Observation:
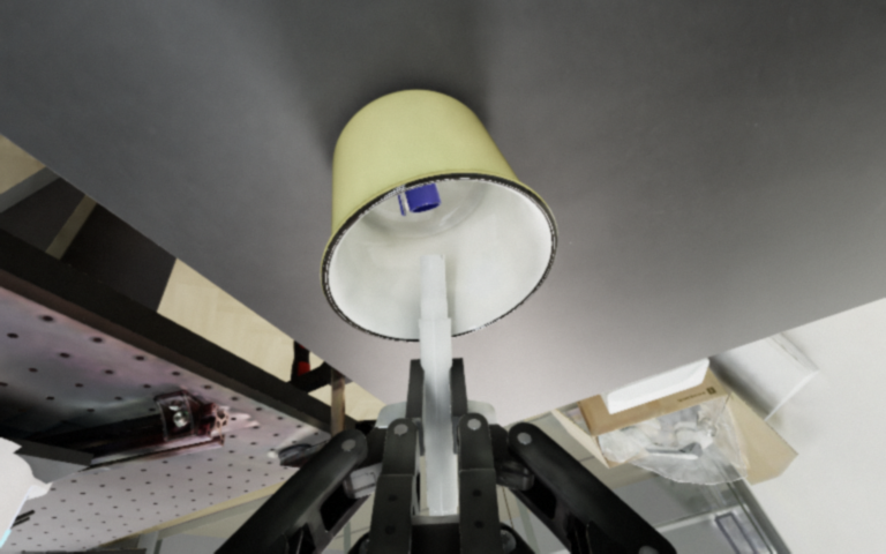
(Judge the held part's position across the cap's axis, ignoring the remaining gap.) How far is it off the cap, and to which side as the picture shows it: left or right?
3 mm to the left
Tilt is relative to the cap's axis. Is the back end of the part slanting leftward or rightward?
It slants leftward.
